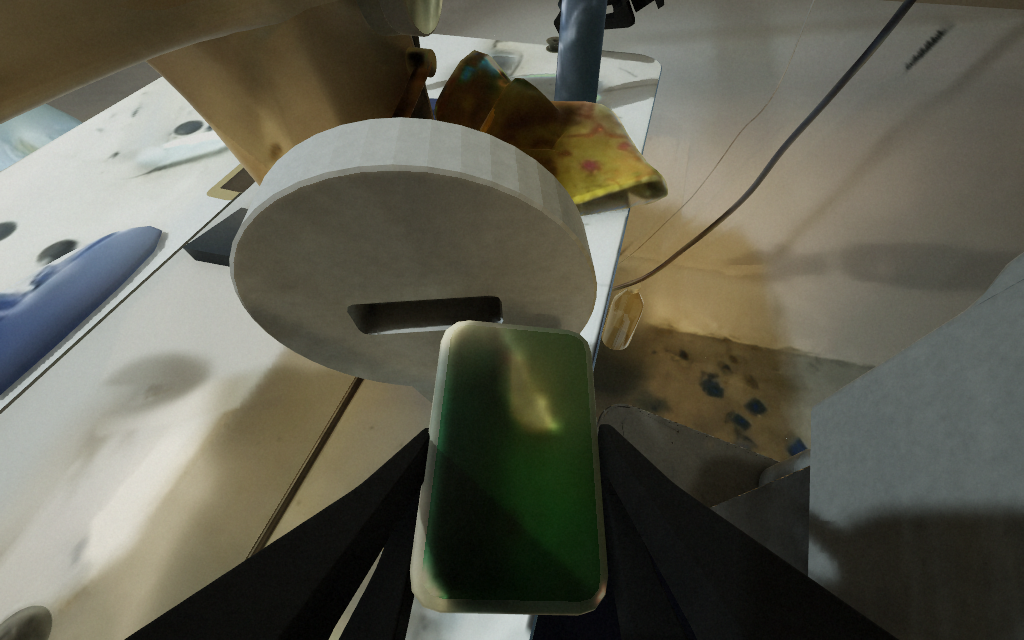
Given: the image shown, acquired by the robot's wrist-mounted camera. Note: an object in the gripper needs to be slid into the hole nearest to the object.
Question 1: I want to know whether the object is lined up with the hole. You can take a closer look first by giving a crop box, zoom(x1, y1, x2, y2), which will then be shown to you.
zoom(190, 90, 740, 640)
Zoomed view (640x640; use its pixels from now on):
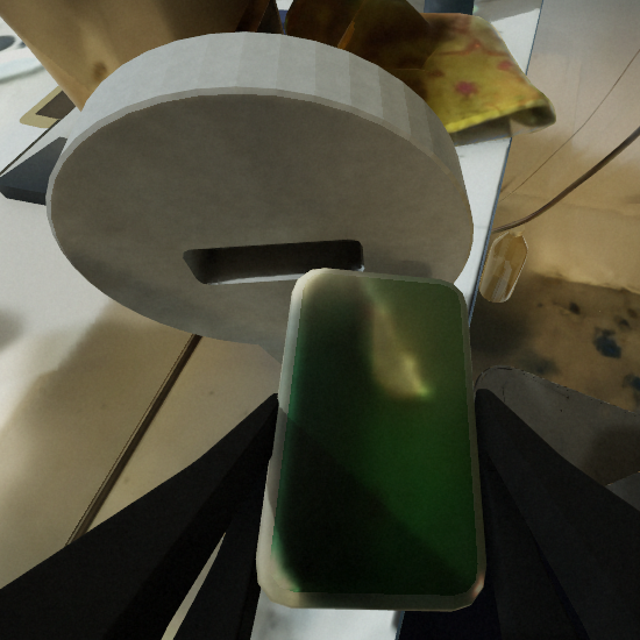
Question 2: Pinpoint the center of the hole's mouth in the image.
(277,263)
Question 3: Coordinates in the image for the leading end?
(379,281)
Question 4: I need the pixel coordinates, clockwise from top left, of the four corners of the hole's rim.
(178,250), (362,238), (364,274), (200,285)
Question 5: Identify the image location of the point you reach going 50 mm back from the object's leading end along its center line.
(374,471)
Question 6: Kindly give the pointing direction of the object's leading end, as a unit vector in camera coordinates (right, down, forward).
[0.03, -0.87, 0.49]
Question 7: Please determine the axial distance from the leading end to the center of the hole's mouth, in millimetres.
9 mm
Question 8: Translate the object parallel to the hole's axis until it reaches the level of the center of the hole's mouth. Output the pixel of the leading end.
(377,257)
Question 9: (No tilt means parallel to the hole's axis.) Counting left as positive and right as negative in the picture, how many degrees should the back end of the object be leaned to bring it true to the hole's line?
-5°
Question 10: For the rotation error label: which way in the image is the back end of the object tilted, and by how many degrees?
Left, 5°
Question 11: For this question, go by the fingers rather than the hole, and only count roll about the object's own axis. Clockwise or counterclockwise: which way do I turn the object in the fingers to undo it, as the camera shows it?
counterclockwise
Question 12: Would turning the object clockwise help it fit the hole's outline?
No.
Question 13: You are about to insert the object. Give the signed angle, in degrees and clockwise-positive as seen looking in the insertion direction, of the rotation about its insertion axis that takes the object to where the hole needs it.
-10°
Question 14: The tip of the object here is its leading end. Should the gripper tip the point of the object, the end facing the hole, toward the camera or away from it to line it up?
Away from it
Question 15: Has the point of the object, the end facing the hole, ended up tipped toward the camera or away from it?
Toward the camera
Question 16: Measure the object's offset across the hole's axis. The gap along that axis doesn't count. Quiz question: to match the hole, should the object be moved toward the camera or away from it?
Away from it
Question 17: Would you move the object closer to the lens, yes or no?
No
